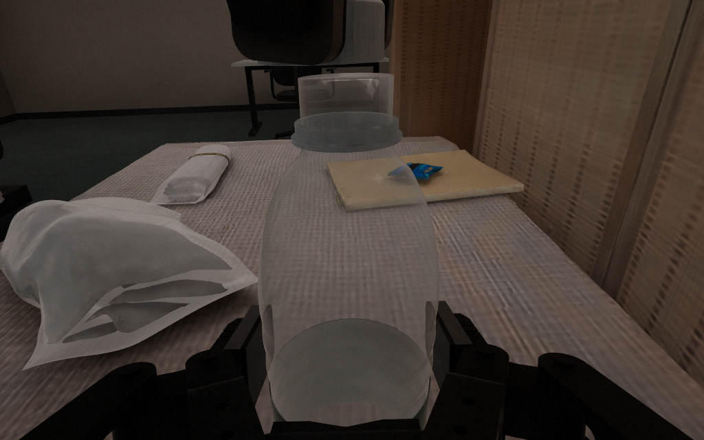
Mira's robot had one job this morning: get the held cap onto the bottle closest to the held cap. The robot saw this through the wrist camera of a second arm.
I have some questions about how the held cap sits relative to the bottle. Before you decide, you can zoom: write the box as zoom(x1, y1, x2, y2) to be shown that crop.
zoom(200, 0, 470, 270)
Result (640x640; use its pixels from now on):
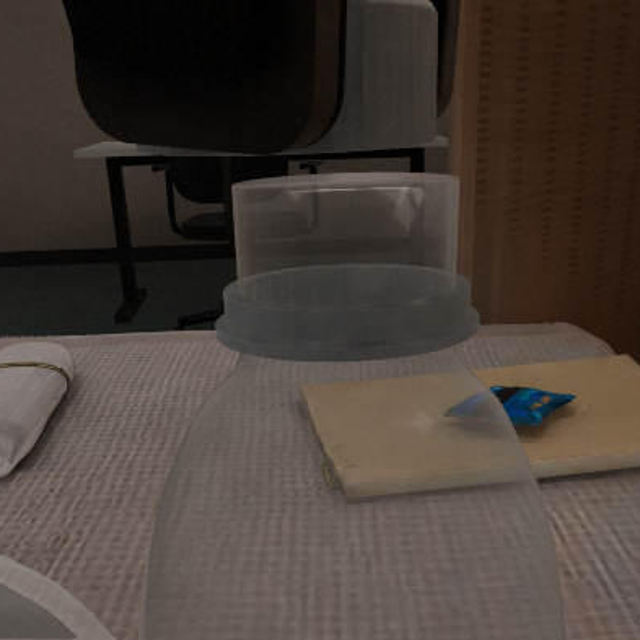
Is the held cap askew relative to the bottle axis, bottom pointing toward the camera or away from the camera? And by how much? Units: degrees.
0°
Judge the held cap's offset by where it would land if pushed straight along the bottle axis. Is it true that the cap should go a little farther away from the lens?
Yes
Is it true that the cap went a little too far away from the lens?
No
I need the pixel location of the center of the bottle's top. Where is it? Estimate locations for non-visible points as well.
(345, 180)
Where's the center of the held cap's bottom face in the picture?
(288, 146)
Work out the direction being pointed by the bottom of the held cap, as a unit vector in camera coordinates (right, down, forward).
[0.03, 0.91, 0.42]
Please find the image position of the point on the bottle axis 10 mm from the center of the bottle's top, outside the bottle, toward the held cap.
(343, 83)
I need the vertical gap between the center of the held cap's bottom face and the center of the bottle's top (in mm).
4
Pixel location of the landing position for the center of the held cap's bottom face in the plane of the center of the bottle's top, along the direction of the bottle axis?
(290, 188)
